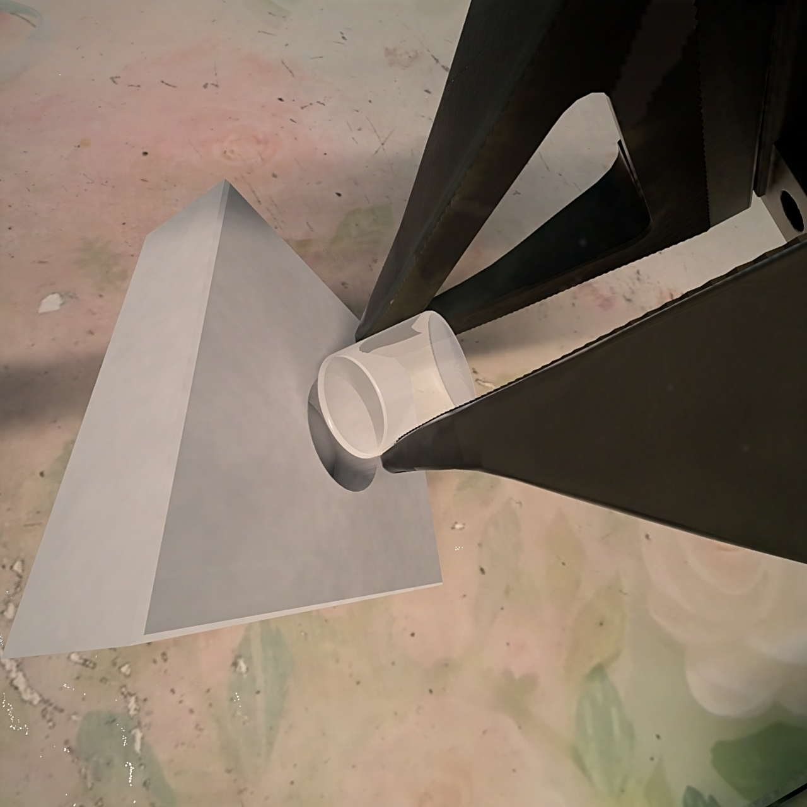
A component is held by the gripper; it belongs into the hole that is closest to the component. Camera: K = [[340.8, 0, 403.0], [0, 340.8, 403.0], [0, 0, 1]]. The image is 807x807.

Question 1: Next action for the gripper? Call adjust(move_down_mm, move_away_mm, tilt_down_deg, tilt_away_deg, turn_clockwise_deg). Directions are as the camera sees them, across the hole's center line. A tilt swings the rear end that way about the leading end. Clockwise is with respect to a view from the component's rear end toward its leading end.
adjust(5.1, -0.9, 1, 5, 0)
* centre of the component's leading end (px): (355, 404)
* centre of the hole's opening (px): (347, 430)
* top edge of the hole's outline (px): (327, 373)
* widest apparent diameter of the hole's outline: 122 px
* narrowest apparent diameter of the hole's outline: 62 px
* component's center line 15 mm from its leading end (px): (411, 383)
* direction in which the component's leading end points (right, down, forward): [-0.86, 0.30, 0.42]
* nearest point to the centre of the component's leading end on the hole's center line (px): (360, 426)
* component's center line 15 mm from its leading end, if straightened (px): (413, 384)
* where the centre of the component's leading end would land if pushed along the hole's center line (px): (342, 409)
